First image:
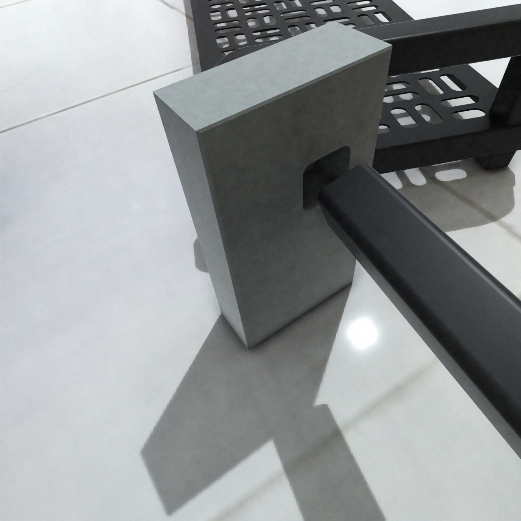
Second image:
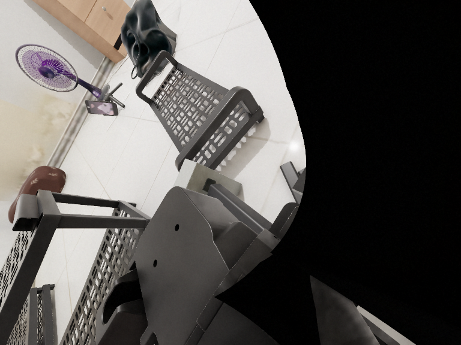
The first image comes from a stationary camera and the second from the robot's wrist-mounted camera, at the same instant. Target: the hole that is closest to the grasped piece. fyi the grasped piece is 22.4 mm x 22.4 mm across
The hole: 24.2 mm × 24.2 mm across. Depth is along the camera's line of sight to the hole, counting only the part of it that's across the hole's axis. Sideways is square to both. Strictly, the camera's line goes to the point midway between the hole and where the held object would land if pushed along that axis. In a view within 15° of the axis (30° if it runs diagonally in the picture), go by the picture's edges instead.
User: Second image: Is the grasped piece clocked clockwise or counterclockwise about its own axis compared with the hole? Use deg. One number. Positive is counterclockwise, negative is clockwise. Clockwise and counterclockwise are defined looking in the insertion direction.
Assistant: 18

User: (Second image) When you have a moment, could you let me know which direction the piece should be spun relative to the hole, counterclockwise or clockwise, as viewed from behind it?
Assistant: Clockwise

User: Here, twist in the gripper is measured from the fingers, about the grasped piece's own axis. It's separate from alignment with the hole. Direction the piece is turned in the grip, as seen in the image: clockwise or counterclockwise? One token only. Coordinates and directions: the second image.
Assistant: counterclockwise

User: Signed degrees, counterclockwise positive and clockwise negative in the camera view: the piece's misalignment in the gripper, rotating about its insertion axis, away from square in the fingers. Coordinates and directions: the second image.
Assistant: 19°

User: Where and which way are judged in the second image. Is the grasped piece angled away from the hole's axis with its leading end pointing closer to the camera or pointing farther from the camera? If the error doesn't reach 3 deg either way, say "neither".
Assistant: neither

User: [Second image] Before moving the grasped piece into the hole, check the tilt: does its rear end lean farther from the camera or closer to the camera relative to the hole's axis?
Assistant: closer

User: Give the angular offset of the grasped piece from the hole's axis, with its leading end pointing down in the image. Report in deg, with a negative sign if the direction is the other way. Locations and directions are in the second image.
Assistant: -11

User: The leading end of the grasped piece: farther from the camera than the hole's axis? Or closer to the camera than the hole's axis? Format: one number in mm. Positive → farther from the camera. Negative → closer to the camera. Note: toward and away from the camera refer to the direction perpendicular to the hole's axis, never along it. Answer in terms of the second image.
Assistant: -2.3

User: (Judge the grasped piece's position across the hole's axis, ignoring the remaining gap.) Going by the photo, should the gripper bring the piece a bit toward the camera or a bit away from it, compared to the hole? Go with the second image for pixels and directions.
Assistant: A bit away from the camera, 2.3 mm.

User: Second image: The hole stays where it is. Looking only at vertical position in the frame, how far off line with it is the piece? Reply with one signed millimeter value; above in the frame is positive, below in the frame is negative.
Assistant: -2.4 mm
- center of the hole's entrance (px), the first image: [326, 179]
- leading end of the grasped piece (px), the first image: [347, 195]
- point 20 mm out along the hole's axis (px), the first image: [361, 206]
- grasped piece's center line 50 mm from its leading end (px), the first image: [436, 289]
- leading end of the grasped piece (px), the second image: [213, 189]
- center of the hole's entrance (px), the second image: [209, 186]
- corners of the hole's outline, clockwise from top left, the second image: [207, 177], [216, 181], [211, 194], [201, 191]
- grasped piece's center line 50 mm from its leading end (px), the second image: [234, 207]
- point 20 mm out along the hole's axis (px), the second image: [217, 189]
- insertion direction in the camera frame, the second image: [-0.76, -0.25, 0.61]
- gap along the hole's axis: 14.5 mm
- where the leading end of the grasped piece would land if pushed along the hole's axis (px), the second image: [207, 187]
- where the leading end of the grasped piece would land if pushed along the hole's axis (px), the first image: [322, 176]

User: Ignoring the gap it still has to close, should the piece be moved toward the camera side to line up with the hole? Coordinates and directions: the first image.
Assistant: No

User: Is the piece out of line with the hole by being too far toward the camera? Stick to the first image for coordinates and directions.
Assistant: Yes
